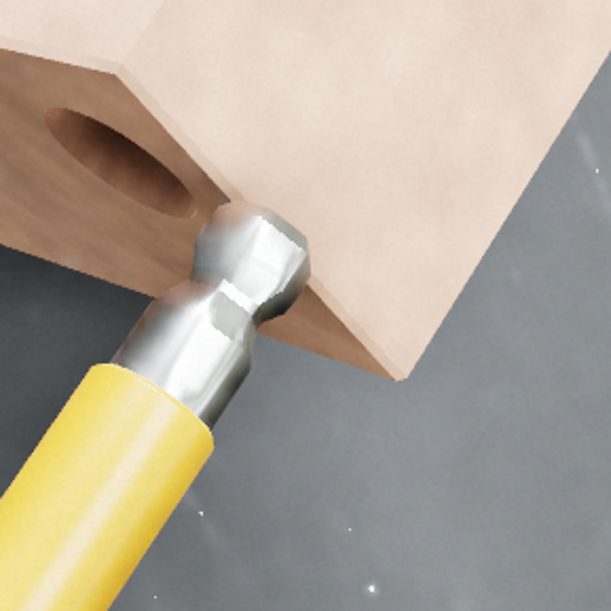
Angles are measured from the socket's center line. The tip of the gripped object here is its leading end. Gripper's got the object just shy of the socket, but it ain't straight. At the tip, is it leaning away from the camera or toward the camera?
Away
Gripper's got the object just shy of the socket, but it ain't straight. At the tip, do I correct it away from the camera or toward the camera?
Toward
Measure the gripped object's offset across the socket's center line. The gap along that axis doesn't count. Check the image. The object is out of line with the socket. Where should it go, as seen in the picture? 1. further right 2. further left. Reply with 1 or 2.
2
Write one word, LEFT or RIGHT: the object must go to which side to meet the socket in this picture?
LEFT
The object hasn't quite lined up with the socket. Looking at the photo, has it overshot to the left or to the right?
It has overshot to the right.
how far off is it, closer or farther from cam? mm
closer, 9.0 mm
